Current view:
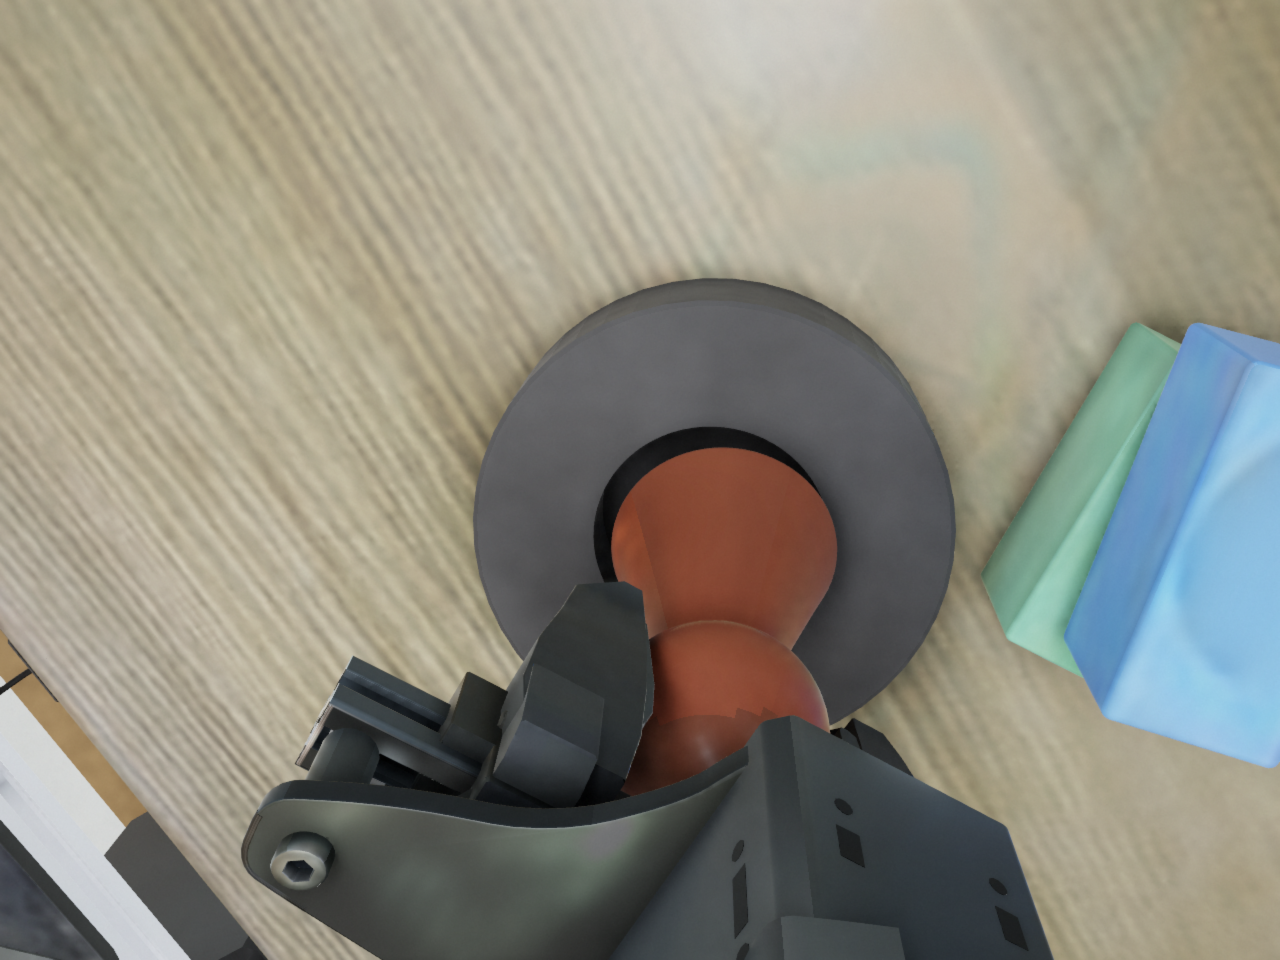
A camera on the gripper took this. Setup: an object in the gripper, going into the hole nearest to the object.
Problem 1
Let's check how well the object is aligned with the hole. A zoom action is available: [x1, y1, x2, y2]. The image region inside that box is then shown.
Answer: [390, 330, 900, 840]
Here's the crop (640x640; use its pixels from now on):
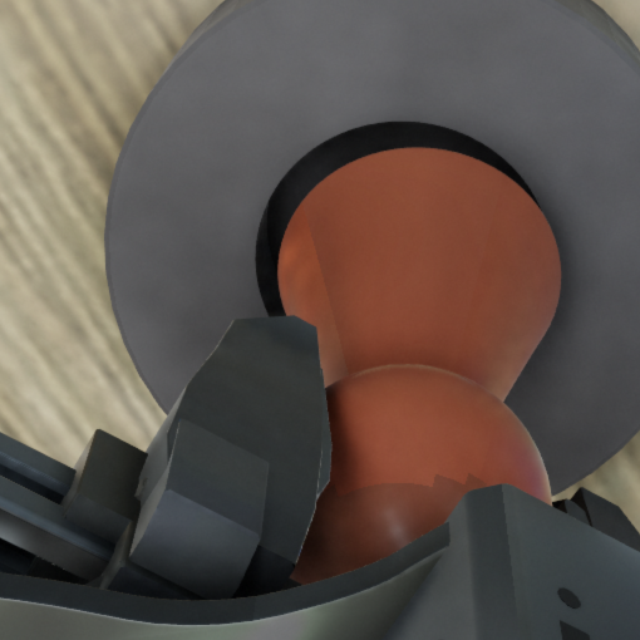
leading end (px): (418, 272)
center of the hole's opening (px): (402, 263)
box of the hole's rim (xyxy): [255, 122, 550, 397]
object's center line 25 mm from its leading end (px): (413, 363)
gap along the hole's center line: 4.2 mm
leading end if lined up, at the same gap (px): (401, 274)
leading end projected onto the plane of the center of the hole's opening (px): (419, 261)

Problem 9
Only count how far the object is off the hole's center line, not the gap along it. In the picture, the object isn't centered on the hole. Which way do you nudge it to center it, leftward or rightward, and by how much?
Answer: Leftward, 2.4 mm

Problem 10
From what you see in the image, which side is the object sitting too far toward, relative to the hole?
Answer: The right

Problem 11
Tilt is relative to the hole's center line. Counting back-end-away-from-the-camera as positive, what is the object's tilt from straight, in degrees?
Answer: 6 degrees

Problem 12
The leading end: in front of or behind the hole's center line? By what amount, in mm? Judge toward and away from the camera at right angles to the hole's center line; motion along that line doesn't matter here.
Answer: in front, 0.5 mm
